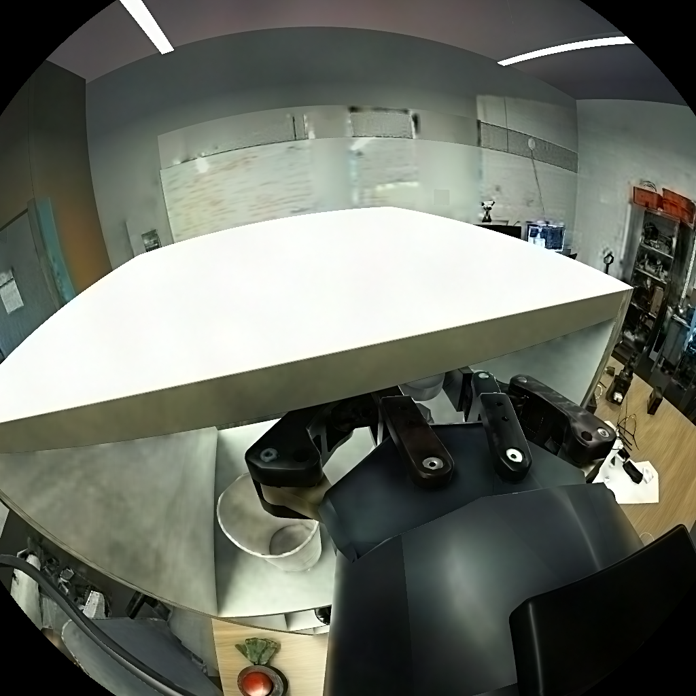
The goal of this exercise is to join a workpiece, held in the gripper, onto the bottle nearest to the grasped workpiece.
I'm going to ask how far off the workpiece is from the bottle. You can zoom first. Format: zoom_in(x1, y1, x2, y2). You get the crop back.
zoom_in(380, 360, 480, 460)
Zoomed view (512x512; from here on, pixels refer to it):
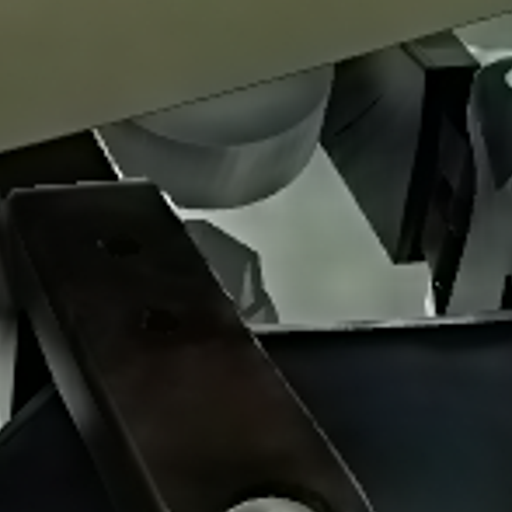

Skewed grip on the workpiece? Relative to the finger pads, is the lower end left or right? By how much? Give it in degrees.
Can't tell exactly from this view: somewhere between 10.0° left and 39.0° right. A closer look or another angle would help.

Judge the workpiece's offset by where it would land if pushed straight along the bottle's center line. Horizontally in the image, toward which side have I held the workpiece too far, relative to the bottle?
The right.

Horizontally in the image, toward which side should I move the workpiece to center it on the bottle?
The left.

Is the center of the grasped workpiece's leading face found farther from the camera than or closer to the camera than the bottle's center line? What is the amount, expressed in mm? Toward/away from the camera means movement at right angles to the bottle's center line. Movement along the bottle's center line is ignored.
4 mm farther

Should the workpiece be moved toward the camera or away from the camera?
toward the camera

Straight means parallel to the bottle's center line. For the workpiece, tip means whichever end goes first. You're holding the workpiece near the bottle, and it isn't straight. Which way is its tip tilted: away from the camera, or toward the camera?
away

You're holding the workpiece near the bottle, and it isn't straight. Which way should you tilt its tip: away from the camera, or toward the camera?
toward

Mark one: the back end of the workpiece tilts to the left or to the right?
right

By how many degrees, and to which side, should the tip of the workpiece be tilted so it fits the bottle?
2.9° to the right

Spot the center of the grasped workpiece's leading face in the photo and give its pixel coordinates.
(198, 112)

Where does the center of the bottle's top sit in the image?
(175, 280)

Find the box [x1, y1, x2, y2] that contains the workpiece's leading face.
[75, 23, 319, 212]

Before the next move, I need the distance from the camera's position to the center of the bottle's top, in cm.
17.9 cm

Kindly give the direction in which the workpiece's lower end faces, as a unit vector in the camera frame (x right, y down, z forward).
[0.07, 0.73, 0.68]

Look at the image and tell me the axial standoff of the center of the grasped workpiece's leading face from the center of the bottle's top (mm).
22

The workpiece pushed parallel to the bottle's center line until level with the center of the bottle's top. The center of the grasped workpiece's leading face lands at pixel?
(183, 254)
